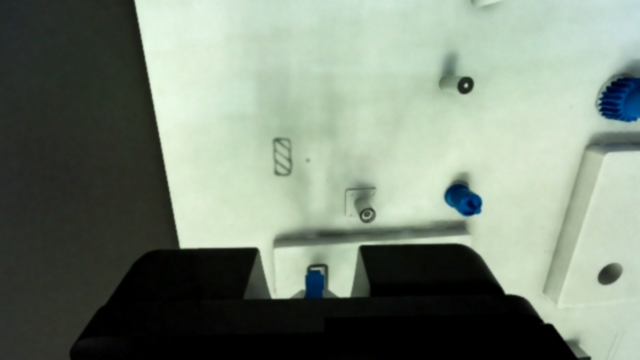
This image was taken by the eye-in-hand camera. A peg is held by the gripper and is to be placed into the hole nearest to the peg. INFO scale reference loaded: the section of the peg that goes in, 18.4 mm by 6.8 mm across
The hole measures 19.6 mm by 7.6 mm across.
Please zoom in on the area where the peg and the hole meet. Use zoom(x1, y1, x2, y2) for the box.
zoom(280, 250, 380, 350)
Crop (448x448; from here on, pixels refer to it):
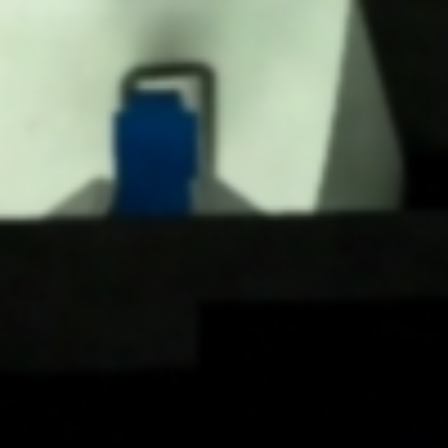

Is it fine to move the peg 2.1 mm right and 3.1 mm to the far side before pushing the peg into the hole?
No. Swing the peg's back end 3 deg right and 14 deg to the far side, pivoting on its leading end. Then make that move, and push it straight in.
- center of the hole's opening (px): (168, 143)
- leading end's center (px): (154, 160)
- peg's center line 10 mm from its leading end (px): (156, 198)
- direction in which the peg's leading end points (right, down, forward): [-0.03, -0.12, 0.99]

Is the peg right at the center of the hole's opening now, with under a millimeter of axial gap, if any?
no
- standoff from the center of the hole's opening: 6.4 mm
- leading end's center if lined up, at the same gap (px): (174, 176)
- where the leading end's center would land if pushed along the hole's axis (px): (149, 127)
